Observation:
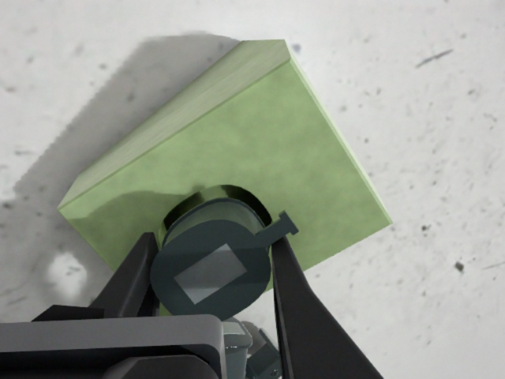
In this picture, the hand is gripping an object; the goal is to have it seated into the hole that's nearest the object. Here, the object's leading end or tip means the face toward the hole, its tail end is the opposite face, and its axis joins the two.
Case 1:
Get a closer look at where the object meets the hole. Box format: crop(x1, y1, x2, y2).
crop(90, 150, 300, 360)
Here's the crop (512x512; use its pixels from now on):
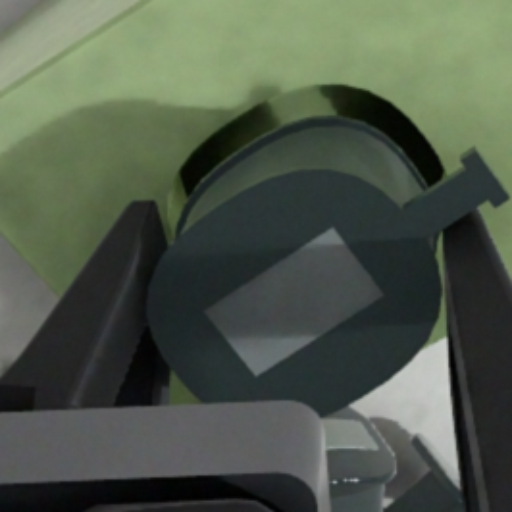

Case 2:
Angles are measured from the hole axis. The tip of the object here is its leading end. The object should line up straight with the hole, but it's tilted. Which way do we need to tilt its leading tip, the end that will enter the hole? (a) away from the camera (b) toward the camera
b

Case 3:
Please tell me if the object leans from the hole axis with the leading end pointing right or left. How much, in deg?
Right, 2.5 degrees

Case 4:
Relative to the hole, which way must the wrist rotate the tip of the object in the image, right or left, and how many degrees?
Left, 2.5 degrees
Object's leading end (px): [307, 234]
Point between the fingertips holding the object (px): [303, 224]
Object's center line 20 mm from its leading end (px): [293, 301]
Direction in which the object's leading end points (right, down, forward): [0.01, -0.28, 0.96]
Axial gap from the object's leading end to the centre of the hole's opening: 6.6 mm
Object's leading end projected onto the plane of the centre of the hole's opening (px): [309, 208]
